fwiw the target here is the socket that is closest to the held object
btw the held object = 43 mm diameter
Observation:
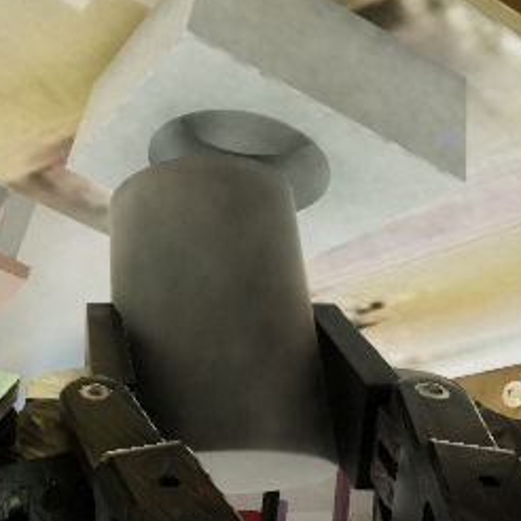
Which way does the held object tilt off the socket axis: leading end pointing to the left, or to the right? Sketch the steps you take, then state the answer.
Leading end at [199, 203]
50 mm back along its center line: [219, 416]
If it were straight, that would be at [153, 406]
The difference has a component of 66.6 px to the right
At about 5.02 px/mm, that's 66.6 / 5.02 = 13.3 mm
Its back end leans asin(13.3 / 50) = 15° that way, so its leading end points to the left
Answer: left
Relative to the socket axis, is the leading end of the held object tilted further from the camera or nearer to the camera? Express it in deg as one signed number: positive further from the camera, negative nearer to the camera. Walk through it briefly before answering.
If it were straight, the held object would be seen about 58° from end-on
It's seen about 60° from end-on
Its back end leans 60 - 58 = 2° further from the camera, so its leading end points nearer to the camera
Answer: -2
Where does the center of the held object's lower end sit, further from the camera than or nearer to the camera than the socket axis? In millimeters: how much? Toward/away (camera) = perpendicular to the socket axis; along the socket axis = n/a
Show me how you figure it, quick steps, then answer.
Leading end at [199, 203], socket at [235, 168]
Gap along the axis ≈ 11.4 mm
Pushed straight in, it lands at [207, 165]
Its miss has a component of 2.6 px further from the camera
Scale that way ≈ 2.37 px/mm
Offset = 2.6 / 2.37 = 1.1 mm
Answer: further, 1.1 mm
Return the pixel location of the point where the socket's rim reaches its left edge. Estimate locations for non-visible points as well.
[147, 150]
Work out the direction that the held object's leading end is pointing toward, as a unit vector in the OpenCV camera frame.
[0.01, -0.85, 0.52]
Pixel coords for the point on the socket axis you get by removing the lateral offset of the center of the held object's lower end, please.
[228, 207]
